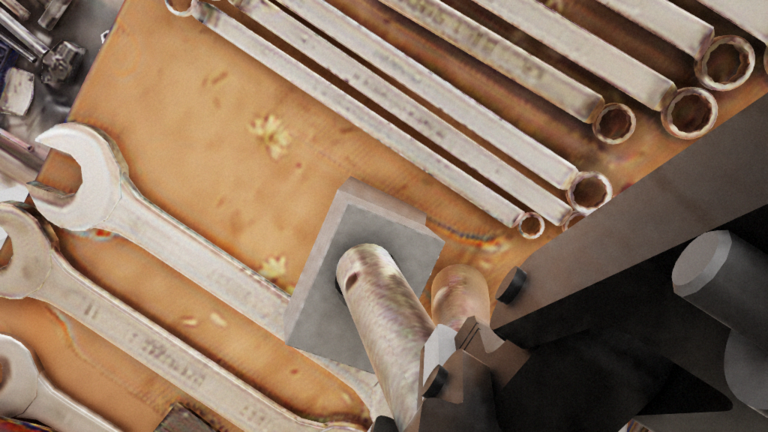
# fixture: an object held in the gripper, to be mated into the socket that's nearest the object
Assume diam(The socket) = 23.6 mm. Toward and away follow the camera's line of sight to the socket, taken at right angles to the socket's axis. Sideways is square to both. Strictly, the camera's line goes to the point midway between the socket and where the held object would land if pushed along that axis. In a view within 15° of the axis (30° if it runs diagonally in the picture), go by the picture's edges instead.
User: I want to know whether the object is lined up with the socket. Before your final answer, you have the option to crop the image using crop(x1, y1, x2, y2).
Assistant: crop(230, 170, 470, 410)
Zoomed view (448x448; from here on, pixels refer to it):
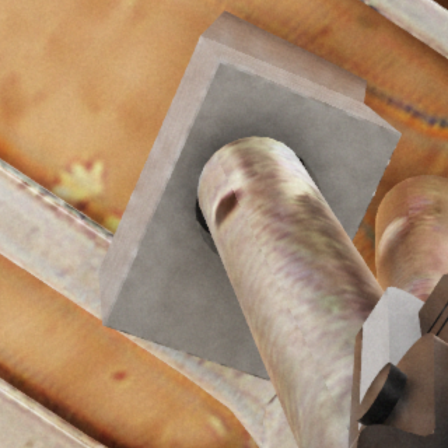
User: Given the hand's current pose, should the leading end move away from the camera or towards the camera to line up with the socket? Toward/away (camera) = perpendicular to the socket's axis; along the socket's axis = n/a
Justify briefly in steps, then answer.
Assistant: Leading end at (252, 188), socket at (259, 207)
Gap along the axis ≈ 5.2 mm
Pushed straight in, it lands at (247, 180)
Its miss has a component of 29.0 px towards the camera
Scale that way ≈ 5.15 px/mm
Offset = 29.0 / 5.15 = 5.6 mm
Final answer: Away
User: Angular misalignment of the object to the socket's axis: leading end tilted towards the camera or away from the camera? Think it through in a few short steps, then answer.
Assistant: Leading end at (252, 188)
50 mm back along its center line: (323, 326)
If it were straight, that would be at (312, 295)
The difference has a component of 34.0 px away from the camera
At about 6.74 px/mm, that's 34.0 / 6.74 = 5.0 mm
Its rear end leans asin(5.0 / 50) = 6° that way, so its leading end points towards the camera
Final answer: Towards
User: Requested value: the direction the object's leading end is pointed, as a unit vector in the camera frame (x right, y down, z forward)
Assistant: [-0.22, -0.29, 0.93]
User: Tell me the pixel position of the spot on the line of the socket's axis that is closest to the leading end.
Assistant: (264, 215)
